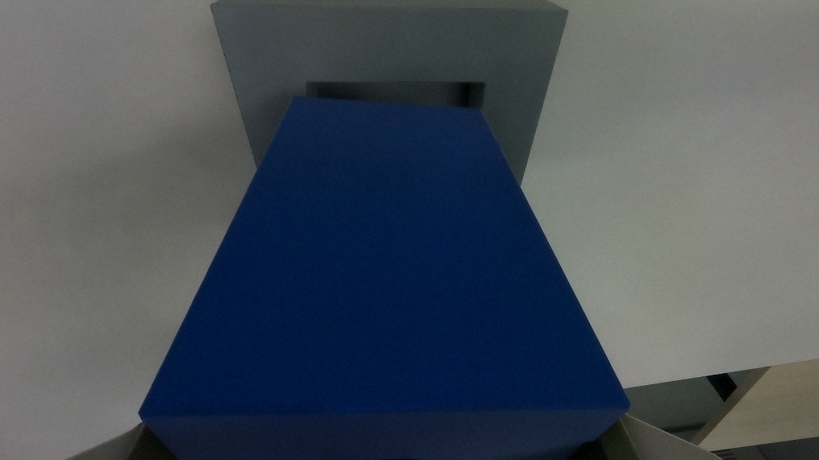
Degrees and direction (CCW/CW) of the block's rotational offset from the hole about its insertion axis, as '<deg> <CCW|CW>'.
4 CW
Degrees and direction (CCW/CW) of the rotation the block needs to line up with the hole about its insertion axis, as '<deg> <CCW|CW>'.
4 CCW
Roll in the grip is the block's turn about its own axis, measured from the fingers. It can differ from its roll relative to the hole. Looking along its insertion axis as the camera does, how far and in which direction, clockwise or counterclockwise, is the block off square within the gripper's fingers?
It's 2° clockwise off square in the fingers.
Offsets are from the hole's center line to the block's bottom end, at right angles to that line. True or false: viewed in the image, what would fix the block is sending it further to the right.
True
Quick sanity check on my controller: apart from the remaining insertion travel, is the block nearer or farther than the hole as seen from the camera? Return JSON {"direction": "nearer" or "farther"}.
{"direction": "nearer"}
